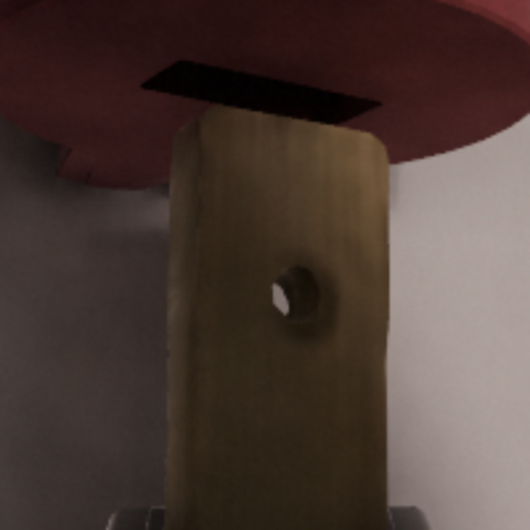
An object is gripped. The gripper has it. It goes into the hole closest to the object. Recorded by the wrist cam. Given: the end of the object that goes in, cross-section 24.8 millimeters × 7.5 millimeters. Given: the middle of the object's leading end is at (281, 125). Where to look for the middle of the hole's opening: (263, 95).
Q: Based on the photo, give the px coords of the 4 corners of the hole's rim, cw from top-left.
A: (135, 87), (178, 58), (385, 102), (335, 127)

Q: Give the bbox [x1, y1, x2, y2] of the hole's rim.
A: [135, 58, 385, 127]

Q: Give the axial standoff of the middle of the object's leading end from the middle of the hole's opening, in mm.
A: 4.6 mm

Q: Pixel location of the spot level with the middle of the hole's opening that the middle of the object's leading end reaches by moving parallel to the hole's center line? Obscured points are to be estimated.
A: (282, 87)

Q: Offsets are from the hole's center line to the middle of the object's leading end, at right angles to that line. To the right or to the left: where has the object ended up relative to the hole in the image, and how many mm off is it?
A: To the right, 2.3 mm

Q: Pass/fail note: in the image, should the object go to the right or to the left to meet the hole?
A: To the left

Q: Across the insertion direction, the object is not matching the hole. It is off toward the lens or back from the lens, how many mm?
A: Toward the lens, 2.8 mm.

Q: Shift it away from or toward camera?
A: Away

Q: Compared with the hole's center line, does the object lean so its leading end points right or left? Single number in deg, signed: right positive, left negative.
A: -1

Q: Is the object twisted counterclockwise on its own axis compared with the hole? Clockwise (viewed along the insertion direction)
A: yes

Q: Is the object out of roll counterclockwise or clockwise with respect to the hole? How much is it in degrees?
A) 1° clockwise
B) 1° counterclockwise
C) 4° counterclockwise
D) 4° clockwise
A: C

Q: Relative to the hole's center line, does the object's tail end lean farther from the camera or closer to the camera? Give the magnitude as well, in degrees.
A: closer, 1°

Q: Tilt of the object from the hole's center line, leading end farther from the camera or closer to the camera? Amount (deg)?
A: farther, 1°
